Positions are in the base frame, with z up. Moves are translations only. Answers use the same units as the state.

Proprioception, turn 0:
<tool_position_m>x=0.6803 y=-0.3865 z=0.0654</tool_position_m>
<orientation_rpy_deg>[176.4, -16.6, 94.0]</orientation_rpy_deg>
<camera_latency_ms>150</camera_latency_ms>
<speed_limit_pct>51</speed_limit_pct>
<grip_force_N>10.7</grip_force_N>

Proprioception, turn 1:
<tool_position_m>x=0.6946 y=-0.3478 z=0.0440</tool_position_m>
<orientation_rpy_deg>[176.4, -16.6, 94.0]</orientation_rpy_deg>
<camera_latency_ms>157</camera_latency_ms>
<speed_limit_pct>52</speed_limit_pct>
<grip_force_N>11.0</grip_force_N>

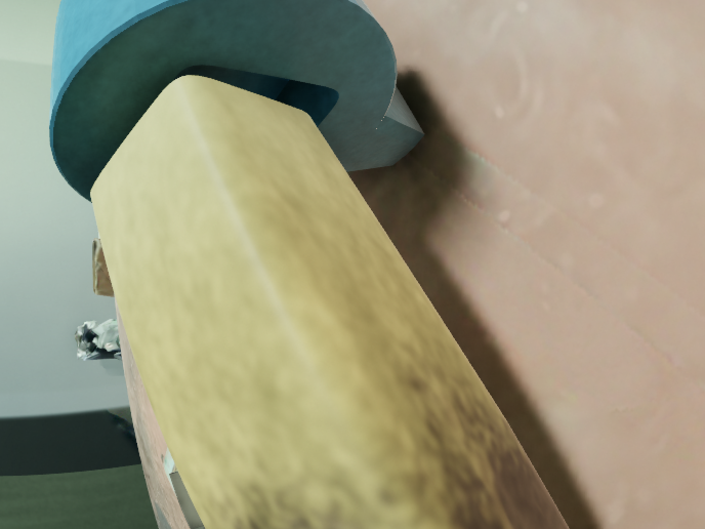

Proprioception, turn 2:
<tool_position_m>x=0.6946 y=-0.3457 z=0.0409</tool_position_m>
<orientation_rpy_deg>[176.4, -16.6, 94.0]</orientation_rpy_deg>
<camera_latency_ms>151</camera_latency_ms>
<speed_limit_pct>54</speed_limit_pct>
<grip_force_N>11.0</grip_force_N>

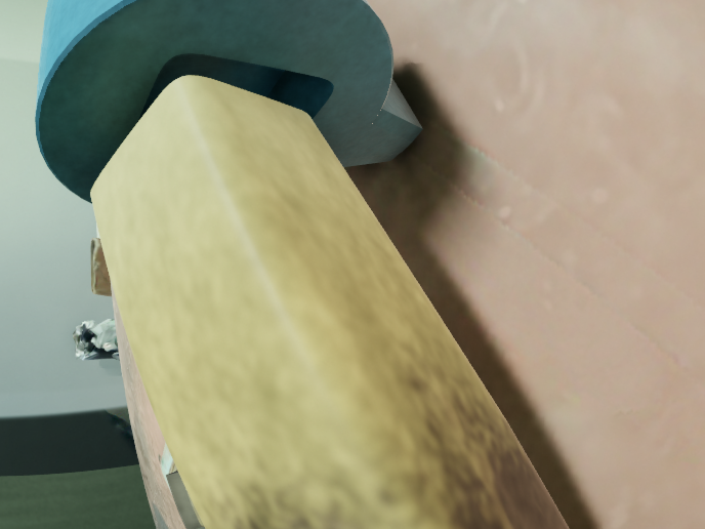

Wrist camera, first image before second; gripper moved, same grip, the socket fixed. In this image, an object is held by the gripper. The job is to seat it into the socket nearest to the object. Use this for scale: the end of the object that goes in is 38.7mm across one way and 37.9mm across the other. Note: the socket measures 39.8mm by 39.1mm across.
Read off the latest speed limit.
54%
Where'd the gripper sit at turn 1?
x=0.6946 y=-0.3478 z=0.0440
